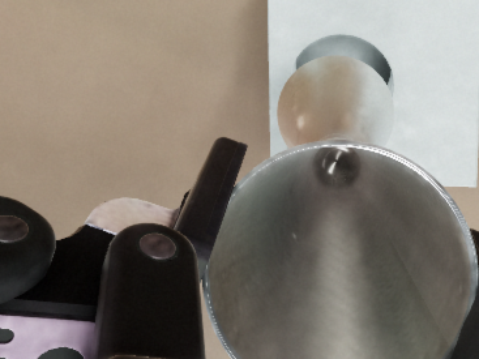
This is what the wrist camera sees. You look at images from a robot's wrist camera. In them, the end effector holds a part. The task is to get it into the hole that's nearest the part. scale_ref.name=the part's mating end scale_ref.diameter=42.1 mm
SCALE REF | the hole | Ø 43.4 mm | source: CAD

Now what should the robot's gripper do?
Swing the part's rear end 8.1 degrees farther from the camera, pivoting on its leading end. Shift the part 1.0 mm right and 1.5 mm farther from the camera. Then push it straight in.
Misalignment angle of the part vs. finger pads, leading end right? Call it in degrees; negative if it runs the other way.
1.7
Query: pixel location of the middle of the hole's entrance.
(341, 85)
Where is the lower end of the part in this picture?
(335, 113)
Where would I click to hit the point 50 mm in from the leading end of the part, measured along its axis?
(336, 157)
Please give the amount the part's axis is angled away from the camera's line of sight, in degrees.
13.8 degrees
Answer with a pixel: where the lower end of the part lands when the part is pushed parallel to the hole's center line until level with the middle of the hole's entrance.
(339, 81)
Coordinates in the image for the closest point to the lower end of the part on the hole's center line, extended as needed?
(337, 117)
